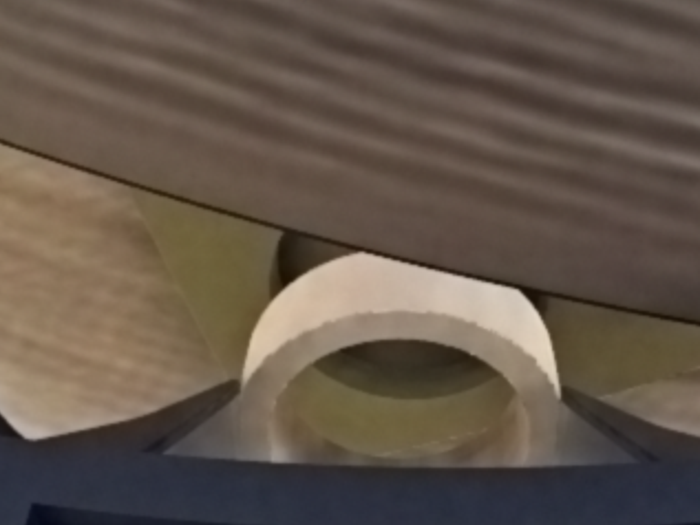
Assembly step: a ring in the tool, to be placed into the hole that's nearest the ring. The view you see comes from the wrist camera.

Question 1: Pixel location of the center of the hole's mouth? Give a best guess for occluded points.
x=408, y=293

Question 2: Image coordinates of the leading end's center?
x=400, y=371

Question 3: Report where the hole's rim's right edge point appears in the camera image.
x=548, y=304

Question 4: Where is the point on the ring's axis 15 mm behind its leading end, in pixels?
x=398, y=439

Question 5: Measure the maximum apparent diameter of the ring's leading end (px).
305 px

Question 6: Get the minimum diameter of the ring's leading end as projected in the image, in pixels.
232 px

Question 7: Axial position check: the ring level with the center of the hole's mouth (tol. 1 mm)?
no

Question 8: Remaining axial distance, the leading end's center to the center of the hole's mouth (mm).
34.8 mm

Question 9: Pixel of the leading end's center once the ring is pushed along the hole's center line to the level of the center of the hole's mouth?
x=414, y=244

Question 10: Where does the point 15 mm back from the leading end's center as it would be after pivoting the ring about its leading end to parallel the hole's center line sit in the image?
x=392, y=439

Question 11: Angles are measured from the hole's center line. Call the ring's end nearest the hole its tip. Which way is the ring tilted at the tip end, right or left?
Left

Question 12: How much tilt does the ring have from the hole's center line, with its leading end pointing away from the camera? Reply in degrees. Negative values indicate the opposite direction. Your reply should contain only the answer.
1

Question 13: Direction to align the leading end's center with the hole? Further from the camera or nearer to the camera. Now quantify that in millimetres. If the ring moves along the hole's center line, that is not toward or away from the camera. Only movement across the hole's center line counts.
further, 9.9 mm

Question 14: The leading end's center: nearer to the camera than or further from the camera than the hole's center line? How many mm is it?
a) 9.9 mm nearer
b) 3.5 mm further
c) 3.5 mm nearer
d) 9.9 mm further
a
